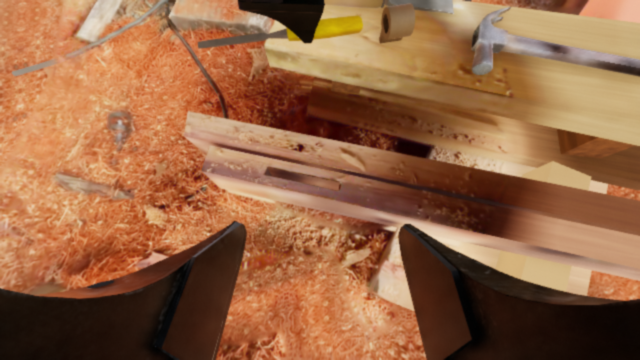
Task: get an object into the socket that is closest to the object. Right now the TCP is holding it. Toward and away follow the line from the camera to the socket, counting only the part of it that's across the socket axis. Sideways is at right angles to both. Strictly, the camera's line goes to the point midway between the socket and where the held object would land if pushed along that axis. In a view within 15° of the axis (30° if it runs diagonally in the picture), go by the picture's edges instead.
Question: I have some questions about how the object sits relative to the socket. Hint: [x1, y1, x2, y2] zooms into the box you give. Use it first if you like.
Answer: [320, 0, 420, 100]
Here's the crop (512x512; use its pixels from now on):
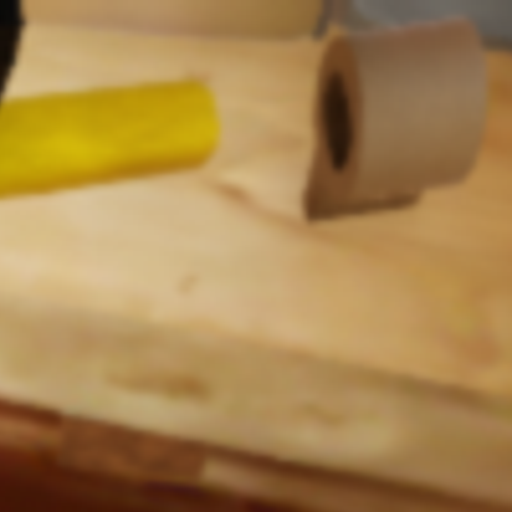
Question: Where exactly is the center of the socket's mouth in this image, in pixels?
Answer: [337, 121]
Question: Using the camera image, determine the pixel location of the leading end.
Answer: [215, 122]
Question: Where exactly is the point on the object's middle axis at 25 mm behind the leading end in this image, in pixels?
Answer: [131, 133]
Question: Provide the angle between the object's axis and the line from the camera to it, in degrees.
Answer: 75.8
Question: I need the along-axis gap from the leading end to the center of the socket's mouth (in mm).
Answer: 38.1
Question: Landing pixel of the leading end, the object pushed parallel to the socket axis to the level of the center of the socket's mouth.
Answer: [342, 103]
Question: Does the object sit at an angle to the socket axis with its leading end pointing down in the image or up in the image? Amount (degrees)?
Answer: 1.0° down
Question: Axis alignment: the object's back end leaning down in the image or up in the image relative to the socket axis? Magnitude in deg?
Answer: 1.0° up
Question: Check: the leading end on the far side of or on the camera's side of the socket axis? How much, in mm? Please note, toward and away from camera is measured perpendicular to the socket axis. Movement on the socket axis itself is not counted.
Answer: Unclear from this view: probably between 19.0 mm to the camera's side and 0.0 mm. A closer look or another angle would help.
